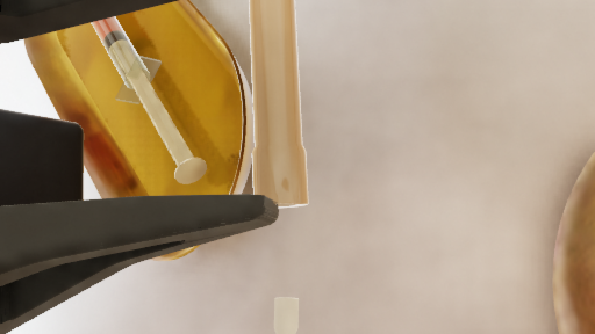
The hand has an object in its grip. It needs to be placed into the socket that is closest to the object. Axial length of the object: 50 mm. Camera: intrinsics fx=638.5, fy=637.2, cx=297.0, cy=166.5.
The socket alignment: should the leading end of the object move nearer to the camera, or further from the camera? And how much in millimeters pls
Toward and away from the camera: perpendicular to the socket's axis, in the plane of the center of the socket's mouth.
Can't tell exactly from this view: probably between 8.0 mm nearer and 4.0 mm further. A closer look or another angle would help.

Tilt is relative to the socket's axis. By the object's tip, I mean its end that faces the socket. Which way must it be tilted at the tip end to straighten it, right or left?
left

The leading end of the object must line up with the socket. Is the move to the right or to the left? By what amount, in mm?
right, 0.4 mm

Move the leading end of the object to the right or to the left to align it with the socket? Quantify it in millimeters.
right, 0.4 mm
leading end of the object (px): (286, 297)
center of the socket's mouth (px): (281, 204)
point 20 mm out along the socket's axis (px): (292, 326)

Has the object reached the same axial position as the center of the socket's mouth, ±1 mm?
no
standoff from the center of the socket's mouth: 15.4 mm
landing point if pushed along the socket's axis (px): (278, 205)
